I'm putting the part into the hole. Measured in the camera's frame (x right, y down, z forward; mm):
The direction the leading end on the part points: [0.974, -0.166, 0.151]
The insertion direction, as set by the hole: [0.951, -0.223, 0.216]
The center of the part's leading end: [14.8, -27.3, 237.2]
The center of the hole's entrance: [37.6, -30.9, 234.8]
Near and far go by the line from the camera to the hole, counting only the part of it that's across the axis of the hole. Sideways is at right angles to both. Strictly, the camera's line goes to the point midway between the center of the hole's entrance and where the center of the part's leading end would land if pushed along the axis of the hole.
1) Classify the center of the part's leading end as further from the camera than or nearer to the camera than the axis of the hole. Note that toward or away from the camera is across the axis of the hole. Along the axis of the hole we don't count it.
further
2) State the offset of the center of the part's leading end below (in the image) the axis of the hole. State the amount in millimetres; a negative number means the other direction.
-1.0
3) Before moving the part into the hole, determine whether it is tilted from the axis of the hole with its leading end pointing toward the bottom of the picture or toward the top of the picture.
down
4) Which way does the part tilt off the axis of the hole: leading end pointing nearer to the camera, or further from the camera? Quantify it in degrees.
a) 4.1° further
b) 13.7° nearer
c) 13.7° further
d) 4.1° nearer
d
